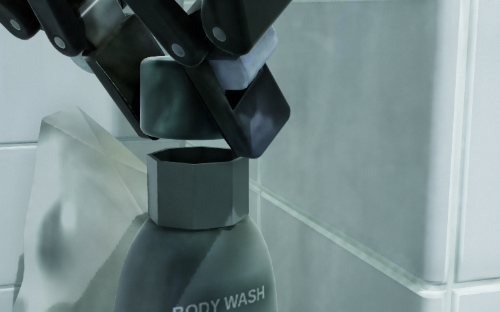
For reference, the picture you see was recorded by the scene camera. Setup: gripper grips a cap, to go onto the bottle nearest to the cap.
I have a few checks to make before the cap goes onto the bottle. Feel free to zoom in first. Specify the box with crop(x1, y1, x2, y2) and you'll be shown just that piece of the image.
crop(70, 30, 280, 240)
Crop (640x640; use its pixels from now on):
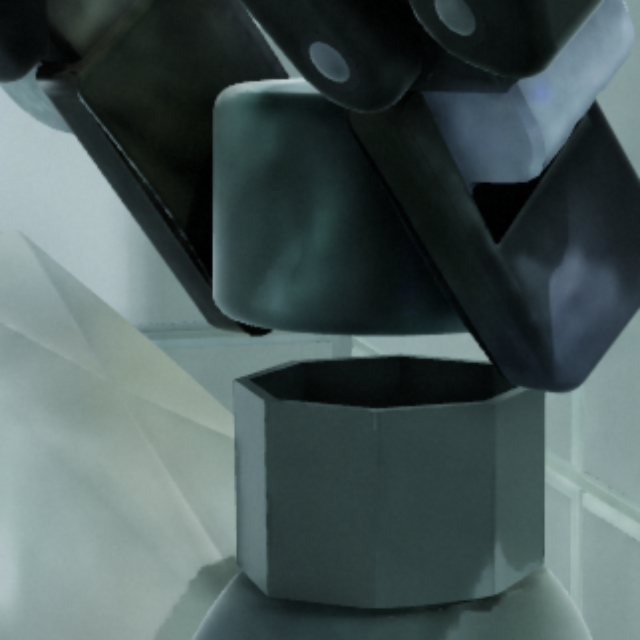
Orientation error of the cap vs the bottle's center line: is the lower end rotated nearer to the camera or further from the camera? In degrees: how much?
nearer, 1°
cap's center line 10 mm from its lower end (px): (394, 216)
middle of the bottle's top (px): (387, 379)
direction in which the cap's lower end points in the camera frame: [-0.02, 0.99, 0.17]
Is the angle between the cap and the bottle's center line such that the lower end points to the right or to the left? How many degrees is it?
left, 1°
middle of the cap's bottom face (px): (393, 314)
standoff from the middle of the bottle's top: 7 mm
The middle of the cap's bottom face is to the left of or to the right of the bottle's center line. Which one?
right
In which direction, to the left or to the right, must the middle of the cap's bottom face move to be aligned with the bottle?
left
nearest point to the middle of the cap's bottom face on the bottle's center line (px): (387, 316)
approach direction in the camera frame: [-0.01, 0.98, 0.18]
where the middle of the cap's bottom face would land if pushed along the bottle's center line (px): (394, 377)
